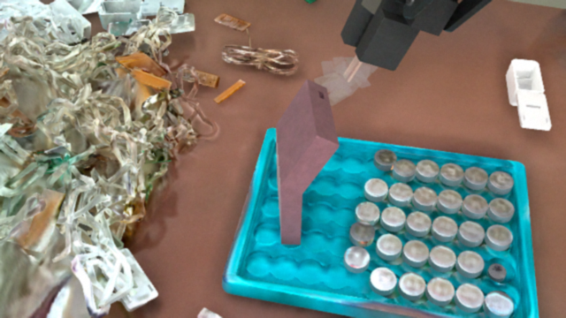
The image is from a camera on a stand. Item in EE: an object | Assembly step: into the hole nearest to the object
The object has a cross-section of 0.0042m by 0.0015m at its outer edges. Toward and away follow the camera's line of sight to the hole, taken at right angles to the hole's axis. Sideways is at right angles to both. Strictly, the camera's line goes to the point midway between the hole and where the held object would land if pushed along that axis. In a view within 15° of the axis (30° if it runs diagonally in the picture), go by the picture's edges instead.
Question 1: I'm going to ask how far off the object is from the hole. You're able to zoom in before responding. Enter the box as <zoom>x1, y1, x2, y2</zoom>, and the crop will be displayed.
<zoom>300, 20, 400, 120</zoom>
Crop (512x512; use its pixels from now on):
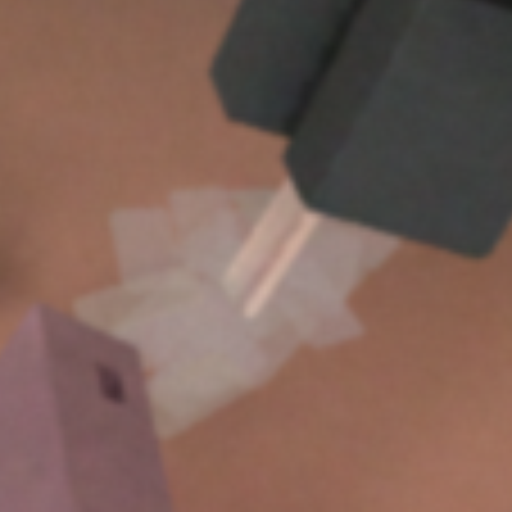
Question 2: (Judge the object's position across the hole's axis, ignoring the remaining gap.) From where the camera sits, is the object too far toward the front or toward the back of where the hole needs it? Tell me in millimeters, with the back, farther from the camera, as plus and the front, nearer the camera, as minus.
-8.2 mm
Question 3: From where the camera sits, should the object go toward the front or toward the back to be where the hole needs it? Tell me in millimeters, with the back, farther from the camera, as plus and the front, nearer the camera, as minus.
+8.2 mm
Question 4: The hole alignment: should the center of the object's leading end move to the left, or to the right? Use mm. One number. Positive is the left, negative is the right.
4.3
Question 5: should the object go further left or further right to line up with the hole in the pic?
further left
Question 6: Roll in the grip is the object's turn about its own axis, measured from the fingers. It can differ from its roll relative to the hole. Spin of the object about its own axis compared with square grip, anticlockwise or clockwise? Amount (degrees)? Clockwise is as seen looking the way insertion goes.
Unclear from this view: somewhere between 1° anticlockwise and 40° anticlockwise. I'd look again from closer, or from another side.
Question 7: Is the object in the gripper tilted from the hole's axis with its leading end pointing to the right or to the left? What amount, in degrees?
right, 2°
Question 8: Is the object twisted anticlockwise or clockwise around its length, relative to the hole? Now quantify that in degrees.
Unclear from this view: somewhere between 7° clockwise and 31° anticlockwise. I'd look again from closer, or from another side.
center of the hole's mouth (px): (110, 383)
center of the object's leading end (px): (236, 301)
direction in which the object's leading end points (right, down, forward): [-0.45, 0.71, 0.54]
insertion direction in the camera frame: [-0.49, 0.69, 0.53]
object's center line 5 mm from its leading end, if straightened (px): (273, 250)
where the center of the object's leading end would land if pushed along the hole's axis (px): (129, 450)
